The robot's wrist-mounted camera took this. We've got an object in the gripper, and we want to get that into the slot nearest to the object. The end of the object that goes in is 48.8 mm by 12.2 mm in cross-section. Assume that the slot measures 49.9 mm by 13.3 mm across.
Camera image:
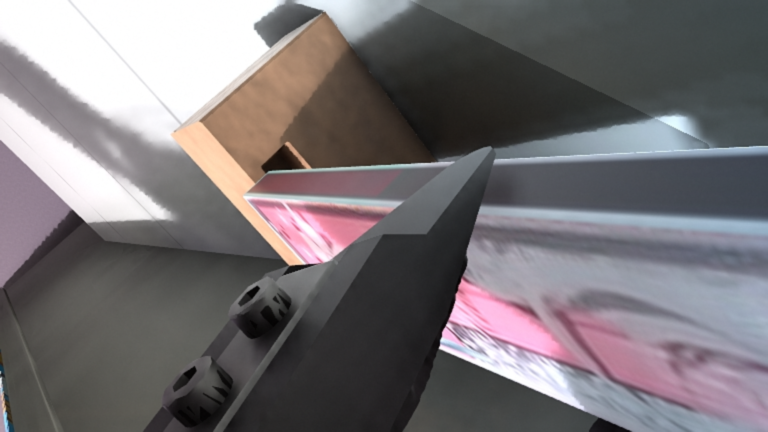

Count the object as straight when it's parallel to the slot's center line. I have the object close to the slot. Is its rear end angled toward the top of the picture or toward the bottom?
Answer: Bottom

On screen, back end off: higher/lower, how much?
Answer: Lower, 3°

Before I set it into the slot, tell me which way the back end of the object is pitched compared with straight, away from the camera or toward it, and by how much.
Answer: Toward the camera by 5°

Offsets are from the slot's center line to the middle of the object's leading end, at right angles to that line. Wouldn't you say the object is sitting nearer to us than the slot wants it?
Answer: Yes

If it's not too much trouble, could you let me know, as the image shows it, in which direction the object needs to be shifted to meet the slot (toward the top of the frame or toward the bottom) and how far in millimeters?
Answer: Toward the top of the frame, 9.5 mm
